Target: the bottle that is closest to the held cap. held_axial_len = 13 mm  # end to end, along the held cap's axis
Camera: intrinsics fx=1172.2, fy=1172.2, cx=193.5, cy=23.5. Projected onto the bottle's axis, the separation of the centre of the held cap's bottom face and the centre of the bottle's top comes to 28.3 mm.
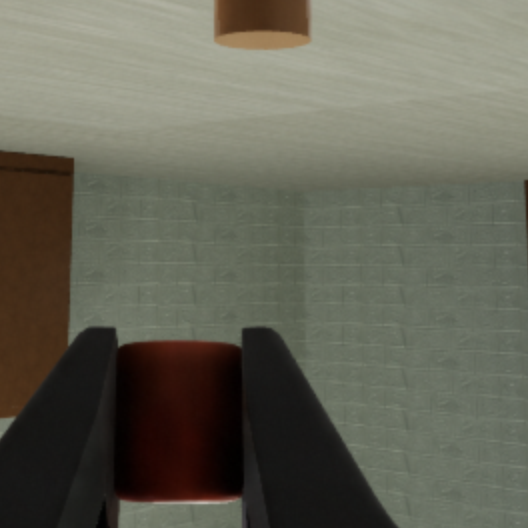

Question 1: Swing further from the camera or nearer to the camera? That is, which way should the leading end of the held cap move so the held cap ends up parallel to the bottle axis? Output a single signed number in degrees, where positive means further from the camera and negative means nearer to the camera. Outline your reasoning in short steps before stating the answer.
If it were straight, the held cap would be seen about 93° from end-on
It's seen about 85° from end-on
Its back end leans 93 - 85 = 8° nearer to the camera, so its leading end points further from the camera
So: -8
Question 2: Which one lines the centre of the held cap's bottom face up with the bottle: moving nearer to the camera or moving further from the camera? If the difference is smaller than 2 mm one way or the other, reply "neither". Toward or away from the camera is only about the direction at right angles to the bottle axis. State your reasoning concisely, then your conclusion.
Leading end at (179, 345), bottle at (262, 40)
Gap along the axis ≈ 28.3 mm
Pushed straight on, it lands at (183, 45)
Its miss has a component of 5.6 px further from the camera
Scale that way ≈ 1.96 px/mm
Offset = 5.6 / 1.96 = 2.9 mm
So: Nearer
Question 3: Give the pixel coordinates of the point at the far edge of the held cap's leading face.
(182, 351)
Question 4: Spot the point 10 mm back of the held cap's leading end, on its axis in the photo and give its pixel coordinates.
(179, 460)
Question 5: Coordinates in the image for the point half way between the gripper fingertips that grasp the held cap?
(180, 378)
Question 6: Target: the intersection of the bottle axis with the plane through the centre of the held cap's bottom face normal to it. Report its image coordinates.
(263, 348)
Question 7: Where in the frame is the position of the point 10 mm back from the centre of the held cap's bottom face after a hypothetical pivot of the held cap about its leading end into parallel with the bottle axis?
(178, 459)
